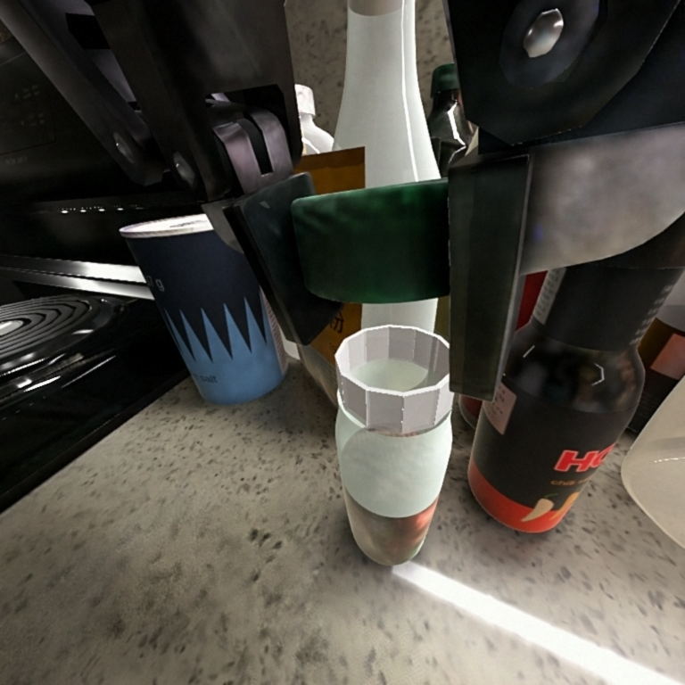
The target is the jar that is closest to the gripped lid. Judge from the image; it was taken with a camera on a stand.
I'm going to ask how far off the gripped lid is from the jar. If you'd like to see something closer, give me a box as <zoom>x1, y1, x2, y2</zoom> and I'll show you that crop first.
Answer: <zoom>160, 90, 570, 500</zoom>
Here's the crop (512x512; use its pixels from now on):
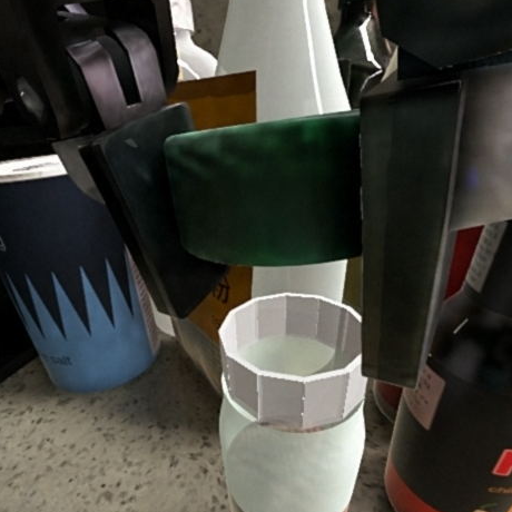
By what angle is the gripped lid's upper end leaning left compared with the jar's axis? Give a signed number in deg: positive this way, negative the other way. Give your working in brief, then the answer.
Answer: Lower end at (290, 227)
10 mm back along its center line: (288, 170)
If it were straight, that would be at (291, 170)
The difference has a component of 3.5 px left
At about 5.87 px/mm, that's 3.5 / 5.87 = 0.6 mm
Its upper end leans asin(0.6 / 10) = 3° that way, so its lower end points right
Final answer: 3
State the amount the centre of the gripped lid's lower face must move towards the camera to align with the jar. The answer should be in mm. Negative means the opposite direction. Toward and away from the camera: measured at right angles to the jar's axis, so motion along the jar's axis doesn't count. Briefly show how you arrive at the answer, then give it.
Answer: Lower end at (290, 227), jar at (293, 329)
Gap along the axis ≈ 26.1 mm
Pushed straight on, it lands at (287, 338)
Its miss has a component of 10.2 px closer to the camera
Scale that way ≈ 2.46 px/mm
Offset = 10.2 / 2.46 = 4.1 mm
Final answer: -4.1
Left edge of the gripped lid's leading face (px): (185, 235)
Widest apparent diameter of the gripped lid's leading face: 232 px
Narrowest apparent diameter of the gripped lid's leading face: 65 px
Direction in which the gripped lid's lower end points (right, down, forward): [0.12, 0.87, 0.48]
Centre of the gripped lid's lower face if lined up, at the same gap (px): (297, 220)
